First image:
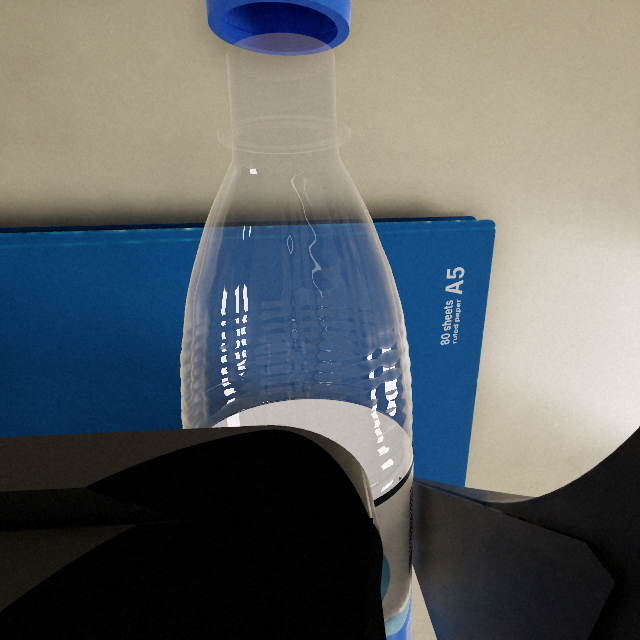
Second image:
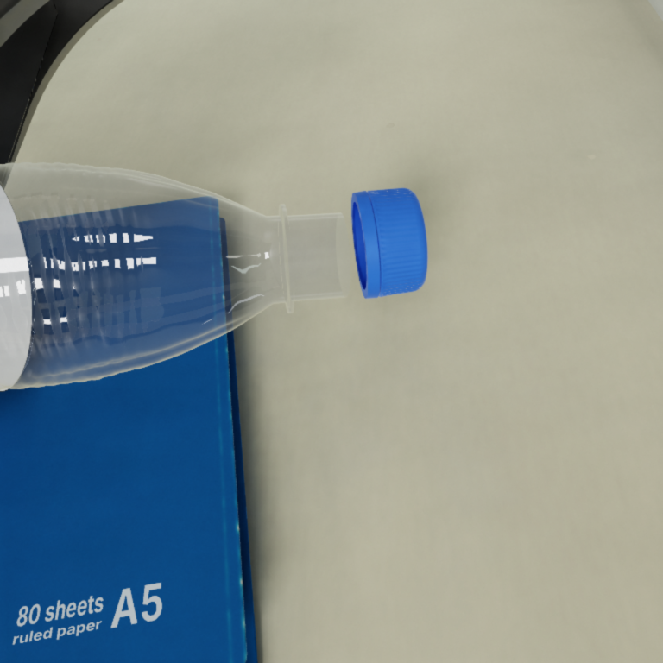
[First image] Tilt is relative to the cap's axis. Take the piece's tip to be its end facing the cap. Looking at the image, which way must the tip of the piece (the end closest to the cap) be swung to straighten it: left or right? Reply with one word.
right

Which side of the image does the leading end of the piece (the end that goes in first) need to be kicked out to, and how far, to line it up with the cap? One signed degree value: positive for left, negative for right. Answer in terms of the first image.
-3°

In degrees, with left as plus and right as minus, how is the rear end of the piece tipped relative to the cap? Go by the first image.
-3°

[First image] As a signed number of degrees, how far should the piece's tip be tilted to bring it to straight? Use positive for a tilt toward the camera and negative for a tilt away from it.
+5°

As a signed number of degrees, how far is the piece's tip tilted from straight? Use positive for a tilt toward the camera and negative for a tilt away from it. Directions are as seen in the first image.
-5°

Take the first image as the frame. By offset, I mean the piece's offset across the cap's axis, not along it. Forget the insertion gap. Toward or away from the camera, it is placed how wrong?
Too far away from the camera
